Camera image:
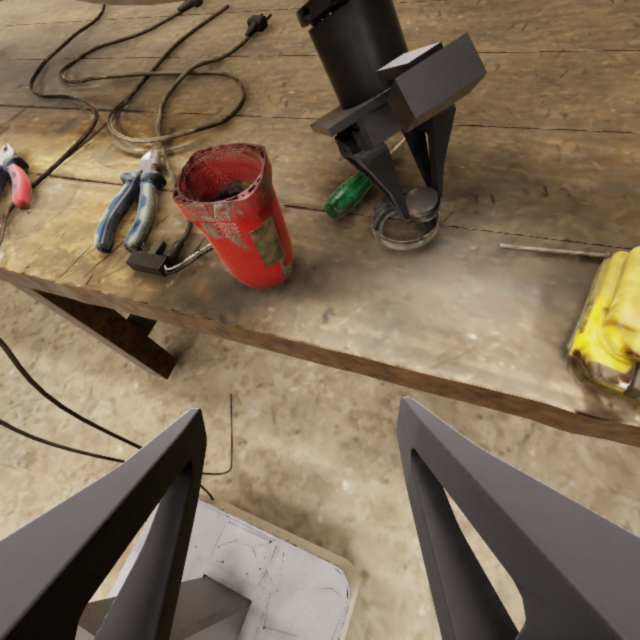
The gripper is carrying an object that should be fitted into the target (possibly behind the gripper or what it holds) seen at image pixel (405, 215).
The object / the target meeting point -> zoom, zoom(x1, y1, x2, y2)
zoom(320, 120, 490, 290)
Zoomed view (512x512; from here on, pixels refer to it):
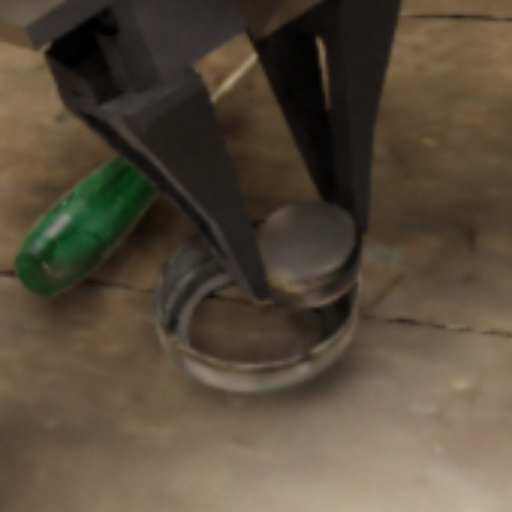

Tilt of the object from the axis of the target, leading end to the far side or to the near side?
far side

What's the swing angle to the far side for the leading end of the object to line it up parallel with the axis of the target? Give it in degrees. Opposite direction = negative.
-6

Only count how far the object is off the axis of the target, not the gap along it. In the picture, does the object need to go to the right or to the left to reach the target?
It needs to go to the left.

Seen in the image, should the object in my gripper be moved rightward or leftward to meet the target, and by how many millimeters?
Leftward, 14.4 mm

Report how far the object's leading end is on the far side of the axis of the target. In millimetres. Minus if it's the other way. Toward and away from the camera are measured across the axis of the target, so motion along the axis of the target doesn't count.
-1.1

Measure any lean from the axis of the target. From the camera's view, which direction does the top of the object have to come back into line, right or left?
Right

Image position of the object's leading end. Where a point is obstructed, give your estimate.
[306, 265]

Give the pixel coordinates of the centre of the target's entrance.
[256, 288]

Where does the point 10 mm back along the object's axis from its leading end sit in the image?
[304, 242]

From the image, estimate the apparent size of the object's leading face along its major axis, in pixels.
113 px

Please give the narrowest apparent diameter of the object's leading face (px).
84 px

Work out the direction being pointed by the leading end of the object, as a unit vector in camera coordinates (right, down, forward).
[0.31, 0.39, 0.86]

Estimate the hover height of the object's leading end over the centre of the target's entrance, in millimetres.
10.1 mm

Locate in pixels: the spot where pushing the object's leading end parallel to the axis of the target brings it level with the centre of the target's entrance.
[304, 290]
